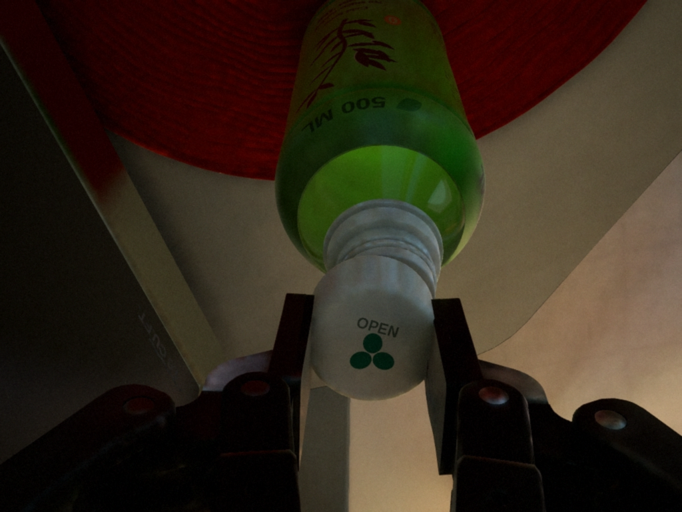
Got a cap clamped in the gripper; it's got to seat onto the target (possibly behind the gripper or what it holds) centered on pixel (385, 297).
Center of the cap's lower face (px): (371, 311)
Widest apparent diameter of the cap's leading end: 124 px
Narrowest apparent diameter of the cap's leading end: 111 px
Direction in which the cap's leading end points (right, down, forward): [0.03, -0.38, 0.93]
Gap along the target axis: 5.4 mm
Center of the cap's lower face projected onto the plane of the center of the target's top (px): (371, 297)
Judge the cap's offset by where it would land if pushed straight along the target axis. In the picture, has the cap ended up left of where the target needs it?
Yes
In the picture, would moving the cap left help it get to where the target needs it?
No
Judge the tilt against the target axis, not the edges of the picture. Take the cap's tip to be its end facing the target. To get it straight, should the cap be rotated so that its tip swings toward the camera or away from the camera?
Toward the camera
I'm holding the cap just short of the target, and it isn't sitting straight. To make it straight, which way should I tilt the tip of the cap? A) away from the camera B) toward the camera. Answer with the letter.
B
